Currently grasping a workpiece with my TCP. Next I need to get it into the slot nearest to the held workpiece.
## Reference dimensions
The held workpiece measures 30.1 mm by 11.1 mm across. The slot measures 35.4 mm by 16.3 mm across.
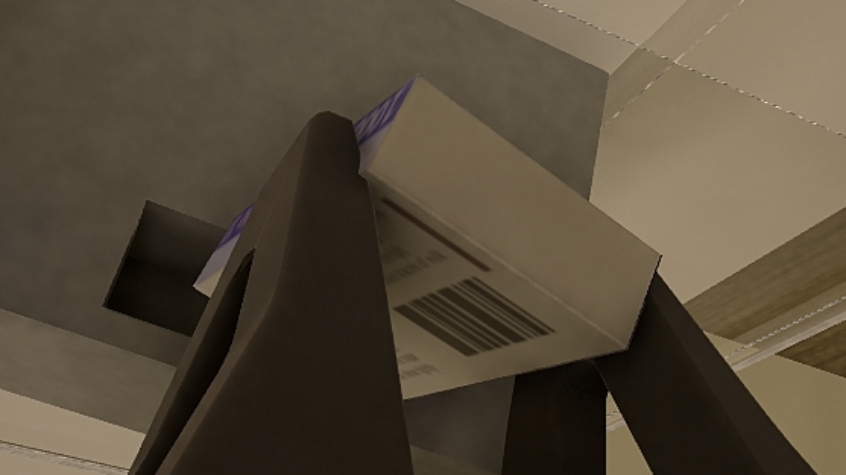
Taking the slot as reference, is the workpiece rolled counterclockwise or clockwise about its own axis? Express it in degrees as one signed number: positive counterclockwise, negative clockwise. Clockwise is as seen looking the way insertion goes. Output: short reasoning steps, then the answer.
Across its leading end, its midline runs from (213, 252) to (403, 369)
Matched to the slot, that would run from (205, 268) to (409, 354)
So it's rolled about 9° clockwise
=> -9
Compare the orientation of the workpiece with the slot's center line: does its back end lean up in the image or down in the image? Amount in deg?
Down, 10 deg
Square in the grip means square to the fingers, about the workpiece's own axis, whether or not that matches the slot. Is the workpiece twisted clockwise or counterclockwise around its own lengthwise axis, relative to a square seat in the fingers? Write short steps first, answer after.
Across its leading end, its midline runs from (213, 252) to (403, 369)
Square in the fingers, that would run from (202, 279) to (411, 343)
So it's rolled about 15° clockwise
=> Clockwise
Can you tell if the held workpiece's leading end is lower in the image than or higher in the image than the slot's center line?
Lower
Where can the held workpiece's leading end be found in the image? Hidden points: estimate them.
(311, 313)
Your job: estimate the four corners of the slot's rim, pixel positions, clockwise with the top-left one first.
(147, 199), (391, 291), (364, 396), (101, 306)
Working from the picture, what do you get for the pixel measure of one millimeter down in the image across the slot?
6.9
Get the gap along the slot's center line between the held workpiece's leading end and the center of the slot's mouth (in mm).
3.5 mm
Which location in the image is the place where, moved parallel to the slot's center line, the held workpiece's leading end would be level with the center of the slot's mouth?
(304, 322)
